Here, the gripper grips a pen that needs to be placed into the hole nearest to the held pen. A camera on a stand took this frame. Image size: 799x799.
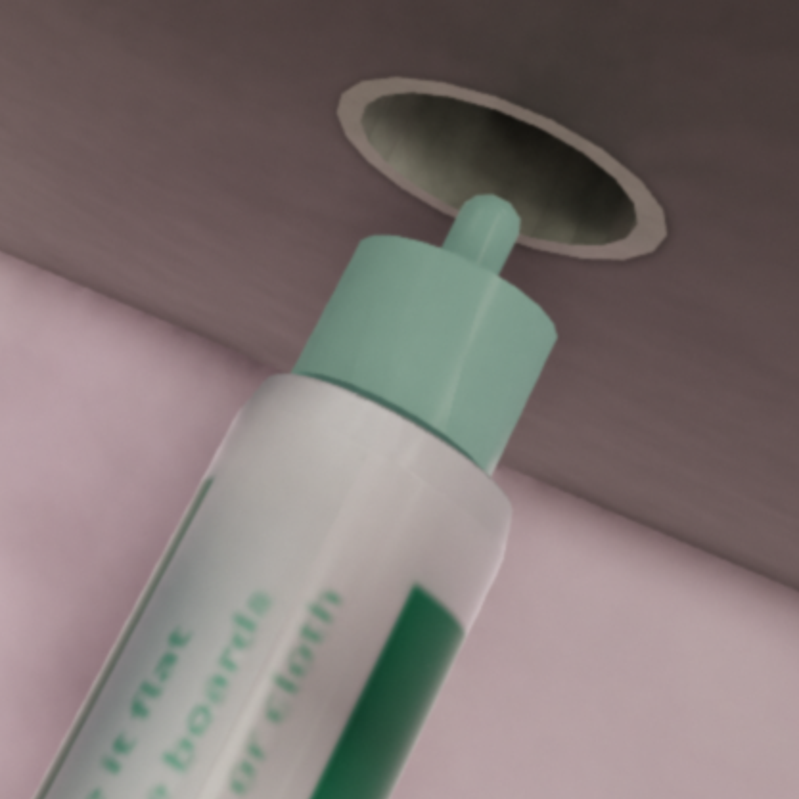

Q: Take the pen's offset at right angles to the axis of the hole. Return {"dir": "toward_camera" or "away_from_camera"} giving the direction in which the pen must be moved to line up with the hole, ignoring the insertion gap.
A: {"dir": "toward_camera"}
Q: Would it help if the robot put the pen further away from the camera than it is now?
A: No
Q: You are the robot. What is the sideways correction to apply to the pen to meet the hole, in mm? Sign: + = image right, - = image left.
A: -1 mm
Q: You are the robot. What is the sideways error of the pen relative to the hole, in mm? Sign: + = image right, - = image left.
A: +1 mm
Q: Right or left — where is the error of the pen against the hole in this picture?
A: Right
